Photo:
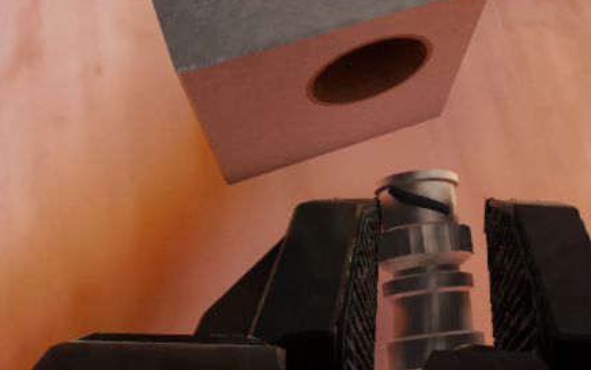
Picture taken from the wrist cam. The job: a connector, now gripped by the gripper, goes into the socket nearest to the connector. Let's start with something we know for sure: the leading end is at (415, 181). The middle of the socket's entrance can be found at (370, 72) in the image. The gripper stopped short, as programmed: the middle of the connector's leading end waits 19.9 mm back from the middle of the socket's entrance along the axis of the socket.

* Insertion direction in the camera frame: [-0.37, -0.90, 0.24]
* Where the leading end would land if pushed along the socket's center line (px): (370, 70)

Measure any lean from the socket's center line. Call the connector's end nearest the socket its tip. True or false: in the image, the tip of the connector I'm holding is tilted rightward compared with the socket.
True

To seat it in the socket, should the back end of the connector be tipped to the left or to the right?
right
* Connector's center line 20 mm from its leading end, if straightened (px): (465, 303)

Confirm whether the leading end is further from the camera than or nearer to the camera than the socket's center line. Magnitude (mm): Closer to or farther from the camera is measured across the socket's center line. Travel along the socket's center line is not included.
Nearer, 0.7 mm
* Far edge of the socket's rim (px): (379, 93)
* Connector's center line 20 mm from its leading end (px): (431, 312)
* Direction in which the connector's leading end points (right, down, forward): [-0.11, -0.96, 0.26]
